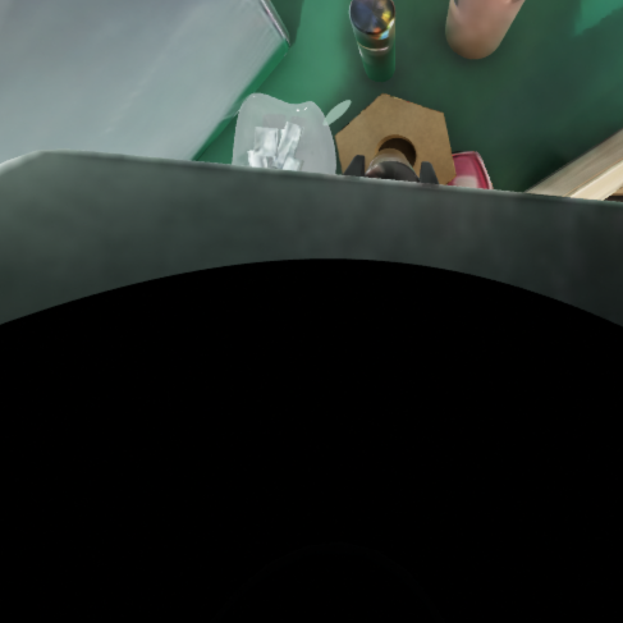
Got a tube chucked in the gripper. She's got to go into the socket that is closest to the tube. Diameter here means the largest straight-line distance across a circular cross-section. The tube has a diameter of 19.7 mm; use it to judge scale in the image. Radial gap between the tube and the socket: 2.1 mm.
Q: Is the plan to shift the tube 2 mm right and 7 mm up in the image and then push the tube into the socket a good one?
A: Not yet. Tilt the tube's upper end 4° left and 7° up in the image, pivoting on its lower end. Then make that move, and push it straight in.
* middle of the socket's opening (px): (395, 155)
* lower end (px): (389, 166)
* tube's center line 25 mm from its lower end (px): (389, 170)
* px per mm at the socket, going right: 1.8
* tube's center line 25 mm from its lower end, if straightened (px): (385, 164)
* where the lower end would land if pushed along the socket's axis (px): (391, 167)
